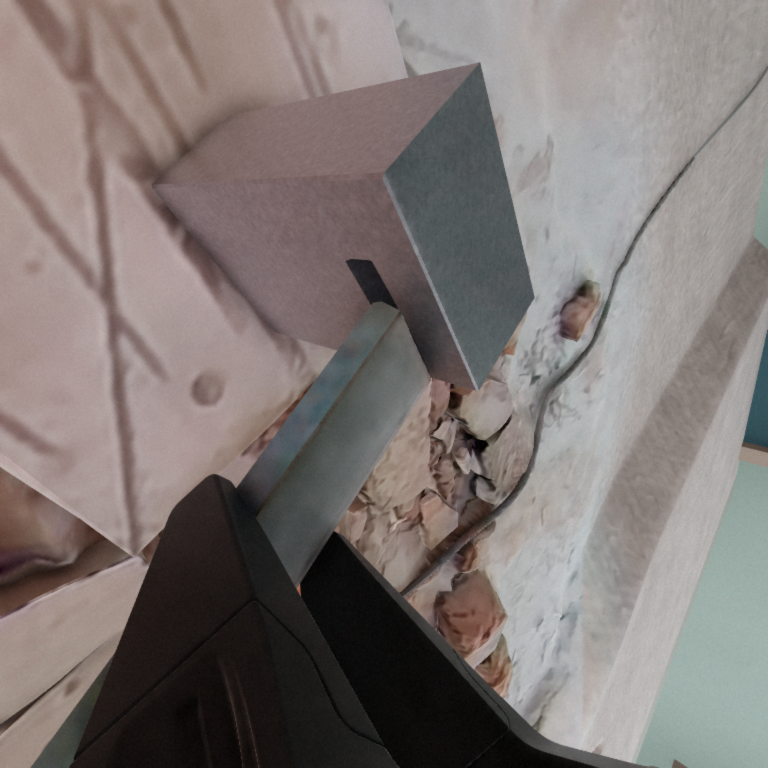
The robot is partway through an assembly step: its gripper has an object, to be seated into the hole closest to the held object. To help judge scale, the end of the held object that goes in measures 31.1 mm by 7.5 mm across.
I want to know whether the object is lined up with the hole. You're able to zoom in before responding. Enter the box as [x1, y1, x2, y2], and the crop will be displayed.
[150, 210, 580, 640]
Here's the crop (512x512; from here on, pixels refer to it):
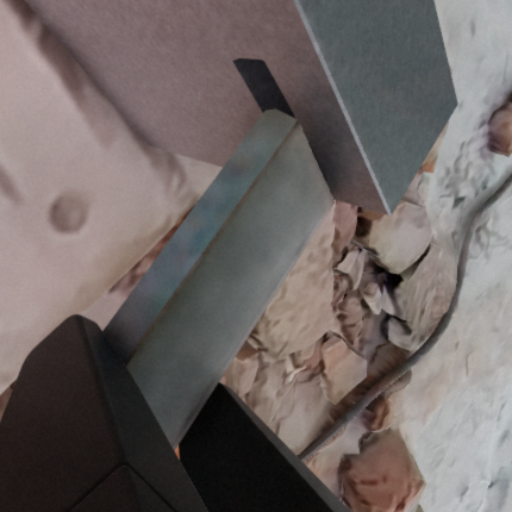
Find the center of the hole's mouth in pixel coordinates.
(284, 124)
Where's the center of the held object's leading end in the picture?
(305, 157)
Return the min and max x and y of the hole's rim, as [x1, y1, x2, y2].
[235, 58, 326, 181]
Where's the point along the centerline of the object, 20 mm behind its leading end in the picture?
(244, 246)
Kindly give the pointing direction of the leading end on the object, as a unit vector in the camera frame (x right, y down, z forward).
[0.55, -0.81, 0.20]
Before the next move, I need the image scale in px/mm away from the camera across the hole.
2.5
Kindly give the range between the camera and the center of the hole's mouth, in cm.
10.4 cm
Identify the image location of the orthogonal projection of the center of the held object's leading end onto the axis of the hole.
(275, 135)
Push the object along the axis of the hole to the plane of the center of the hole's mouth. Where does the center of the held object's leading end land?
(313, 146)
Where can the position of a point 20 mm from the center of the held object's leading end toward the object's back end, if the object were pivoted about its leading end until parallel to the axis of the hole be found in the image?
(245, 243)
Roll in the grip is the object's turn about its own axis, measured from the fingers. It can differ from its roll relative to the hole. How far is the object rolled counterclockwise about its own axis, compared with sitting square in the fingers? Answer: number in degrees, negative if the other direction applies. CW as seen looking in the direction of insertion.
-15
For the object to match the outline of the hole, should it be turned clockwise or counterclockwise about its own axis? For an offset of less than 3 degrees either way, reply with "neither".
counterclockwise
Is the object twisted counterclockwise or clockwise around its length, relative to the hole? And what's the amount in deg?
clockwise, 14 degrees
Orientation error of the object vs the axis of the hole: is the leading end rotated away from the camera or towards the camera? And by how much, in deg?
towards, 9 degrees
